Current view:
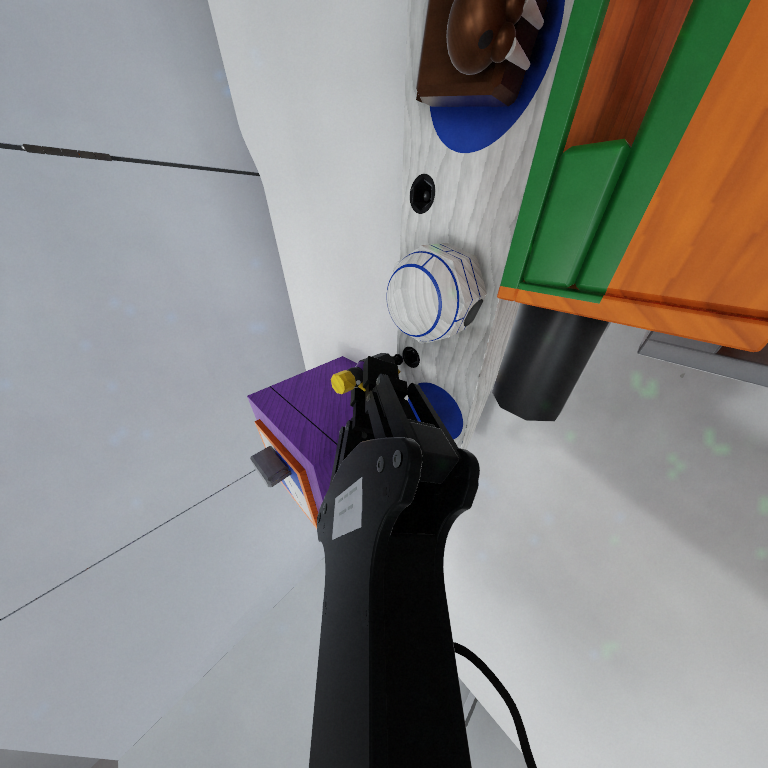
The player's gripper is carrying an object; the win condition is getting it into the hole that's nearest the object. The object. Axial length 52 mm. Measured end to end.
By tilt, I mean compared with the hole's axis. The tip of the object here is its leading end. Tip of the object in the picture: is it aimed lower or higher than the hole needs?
lower
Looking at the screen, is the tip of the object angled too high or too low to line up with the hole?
Too low
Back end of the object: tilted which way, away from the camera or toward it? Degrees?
Toward the camera, 7.0°
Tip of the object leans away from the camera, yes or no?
Yes
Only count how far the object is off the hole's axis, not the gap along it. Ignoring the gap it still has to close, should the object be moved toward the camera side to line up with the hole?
Yes
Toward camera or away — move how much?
7.8 mm toward the camera.
